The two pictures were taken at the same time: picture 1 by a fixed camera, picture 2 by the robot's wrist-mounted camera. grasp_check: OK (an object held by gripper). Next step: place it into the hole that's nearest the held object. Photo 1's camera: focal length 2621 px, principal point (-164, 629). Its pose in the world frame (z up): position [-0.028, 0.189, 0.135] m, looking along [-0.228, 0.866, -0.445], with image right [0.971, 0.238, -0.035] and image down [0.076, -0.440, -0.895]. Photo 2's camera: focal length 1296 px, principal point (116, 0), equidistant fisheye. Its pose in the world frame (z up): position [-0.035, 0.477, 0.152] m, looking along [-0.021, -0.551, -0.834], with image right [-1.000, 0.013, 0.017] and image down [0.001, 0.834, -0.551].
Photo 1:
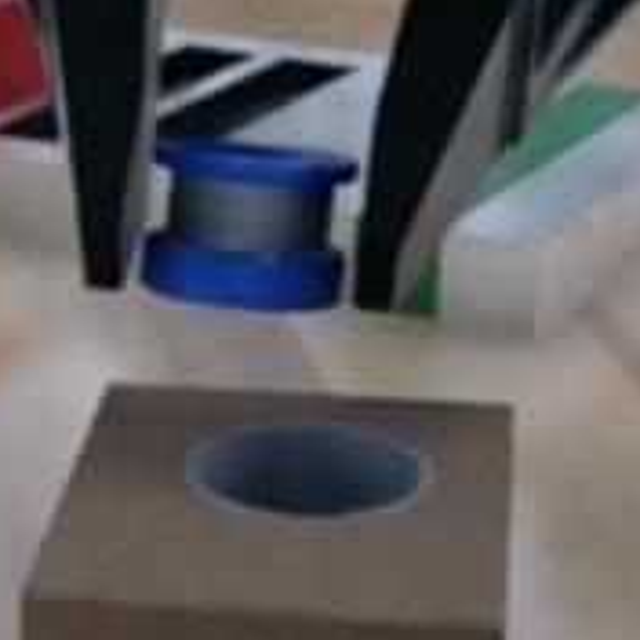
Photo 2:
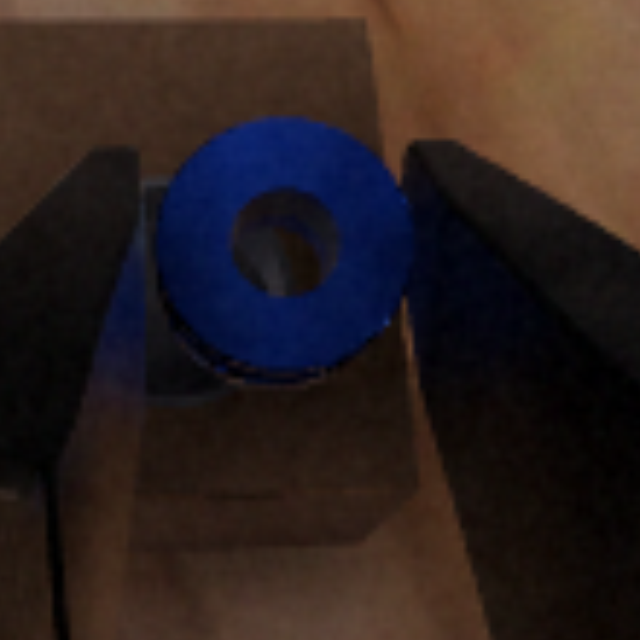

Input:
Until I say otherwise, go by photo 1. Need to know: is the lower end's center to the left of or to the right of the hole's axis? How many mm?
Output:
7.4 mm left
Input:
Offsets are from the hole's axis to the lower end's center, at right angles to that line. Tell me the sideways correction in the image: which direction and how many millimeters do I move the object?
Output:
Right, 7.4 mm
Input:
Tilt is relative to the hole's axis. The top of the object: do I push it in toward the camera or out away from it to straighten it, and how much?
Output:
In toward the camera, 10.2 degrees
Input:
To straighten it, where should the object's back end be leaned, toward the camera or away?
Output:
It should be leaned toward the camera.
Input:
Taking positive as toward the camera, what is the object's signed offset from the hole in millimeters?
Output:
-5.7 mm
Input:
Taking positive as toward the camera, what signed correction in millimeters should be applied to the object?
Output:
+5.7 mm
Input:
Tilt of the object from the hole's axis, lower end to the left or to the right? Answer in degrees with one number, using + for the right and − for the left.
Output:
-4.8
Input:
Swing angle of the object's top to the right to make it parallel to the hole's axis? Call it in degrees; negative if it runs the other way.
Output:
-4.8
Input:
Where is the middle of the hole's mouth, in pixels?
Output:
(307, 469)
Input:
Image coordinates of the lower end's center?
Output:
(239, 293)
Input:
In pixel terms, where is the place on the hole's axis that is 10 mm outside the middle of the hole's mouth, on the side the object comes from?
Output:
(312, 375)
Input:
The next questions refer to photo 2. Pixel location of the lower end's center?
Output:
(273, 275)
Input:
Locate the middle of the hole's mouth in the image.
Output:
(170, 288)
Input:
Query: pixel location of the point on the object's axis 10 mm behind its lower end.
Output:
(281, 252)
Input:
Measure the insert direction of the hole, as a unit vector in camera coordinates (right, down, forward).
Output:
[-0.02, 0.55, 0.83]
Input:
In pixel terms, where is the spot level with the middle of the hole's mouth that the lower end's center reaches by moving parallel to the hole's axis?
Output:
(252, 335)
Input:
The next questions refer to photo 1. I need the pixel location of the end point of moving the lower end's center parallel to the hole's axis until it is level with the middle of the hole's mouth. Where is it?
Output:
(233, 445)
